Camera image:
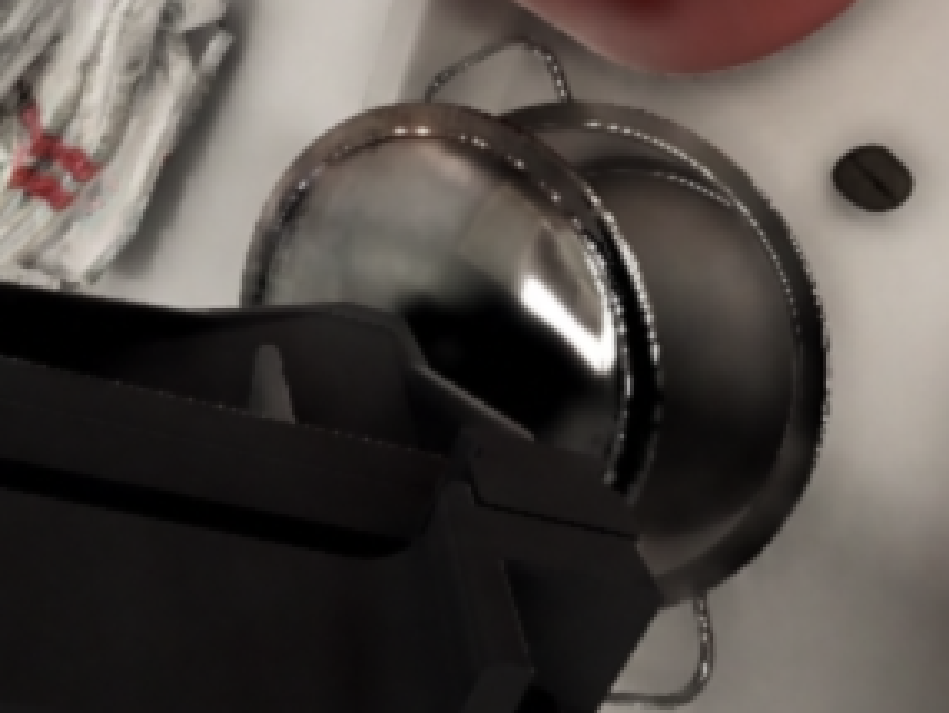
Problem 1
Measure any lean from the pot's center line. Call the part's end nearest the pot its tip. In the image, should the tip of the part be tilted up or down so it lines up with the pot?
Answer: down

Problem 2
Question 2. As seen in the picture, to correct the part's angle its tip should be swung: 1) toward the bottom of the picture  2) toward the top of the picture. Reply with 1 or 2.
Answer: 1

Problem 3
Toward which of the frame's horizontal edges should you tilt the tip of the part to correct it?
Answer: Toward the bottom edge

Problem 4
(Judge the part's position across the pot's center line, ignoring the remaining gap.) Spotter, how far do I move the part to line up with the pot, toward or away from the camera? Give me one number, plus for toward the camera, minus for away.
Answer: +19 mm

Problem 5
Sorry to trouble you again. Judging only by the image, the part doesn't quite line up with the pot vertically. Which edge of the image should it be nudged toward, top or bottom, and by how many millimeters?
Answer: Bottom, 3 mm
